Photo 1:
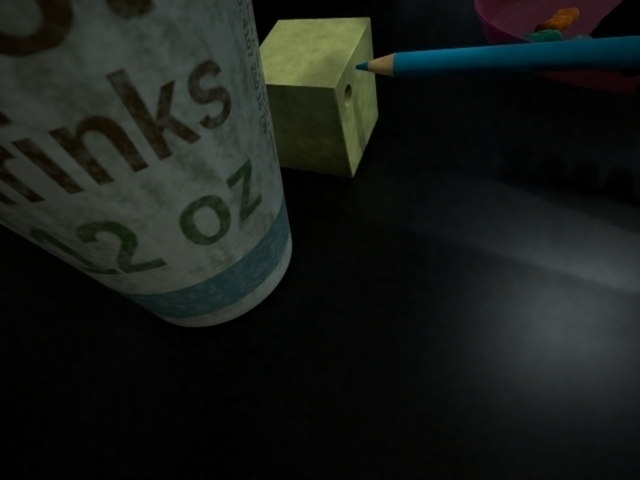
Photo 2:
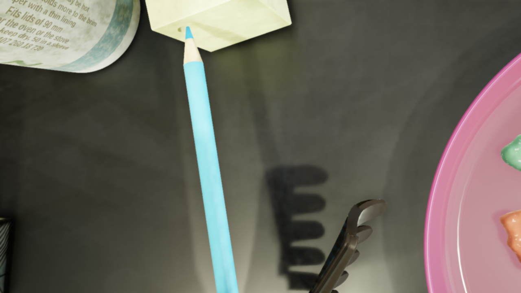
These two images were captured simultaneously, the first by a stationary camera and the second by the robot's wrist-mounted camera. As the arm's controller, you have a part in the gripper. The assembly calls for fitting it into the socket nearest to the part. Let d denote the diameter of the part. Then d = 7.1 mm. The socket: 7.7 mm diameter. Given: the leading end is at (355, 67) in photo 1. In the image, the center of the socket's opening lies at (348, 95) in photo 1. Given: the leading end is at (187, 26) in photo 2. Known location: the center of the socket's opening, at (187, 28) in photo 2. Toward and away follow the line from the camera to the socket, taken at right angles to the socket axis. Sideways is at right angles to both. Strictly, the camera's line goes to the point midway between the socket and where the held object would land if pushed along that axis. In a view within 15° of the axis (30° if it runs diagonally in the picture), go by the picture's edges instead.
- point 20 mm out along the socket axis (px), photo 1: (401, 98)
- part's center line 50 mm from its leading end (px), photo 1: (518, 58)
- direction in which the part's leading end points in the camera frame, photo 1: [-0.88, -0.19, 0.44]
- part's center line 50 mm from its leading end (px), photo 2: (208, 162)
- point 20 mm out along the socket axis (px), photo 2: (198, 79)
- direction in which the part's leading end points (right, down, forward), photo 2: [-0.16, -0.98, 0.13]
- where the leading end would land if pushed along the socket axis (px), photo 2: (186, 19)
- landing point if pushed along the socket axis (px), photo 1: (348, 67)
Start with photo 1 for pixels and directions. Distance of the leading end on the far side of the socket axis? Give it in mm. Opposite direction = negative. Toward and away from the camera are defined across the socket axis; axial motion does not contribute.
-1
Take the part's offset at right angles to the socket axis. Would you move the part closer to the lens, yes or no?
No
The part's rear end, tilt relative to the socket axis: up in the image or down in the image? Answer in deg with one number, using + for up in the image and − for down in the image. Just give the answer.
+4
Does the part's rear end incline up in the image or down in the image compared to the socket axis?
up
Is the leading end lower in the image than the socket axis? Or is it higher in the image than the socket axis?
higher
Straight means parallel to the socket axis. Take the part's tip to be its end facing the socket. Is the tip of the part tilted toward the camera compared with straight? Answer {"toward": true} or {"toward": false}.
{"toward": false}
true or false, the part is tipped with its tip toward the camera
false
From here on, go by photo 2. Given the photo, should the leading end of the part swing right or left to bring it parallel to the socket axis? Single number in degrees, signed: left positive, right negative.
+3
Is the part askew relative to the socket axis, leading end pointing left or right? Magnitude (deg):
right, 3°
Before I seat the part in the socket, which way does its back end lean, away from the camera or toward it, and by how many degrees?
Toward the camera, by 4 degrees.
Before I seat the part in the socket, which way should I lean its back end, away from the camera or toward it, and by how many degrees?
Away from the camera, by 4 degrees.
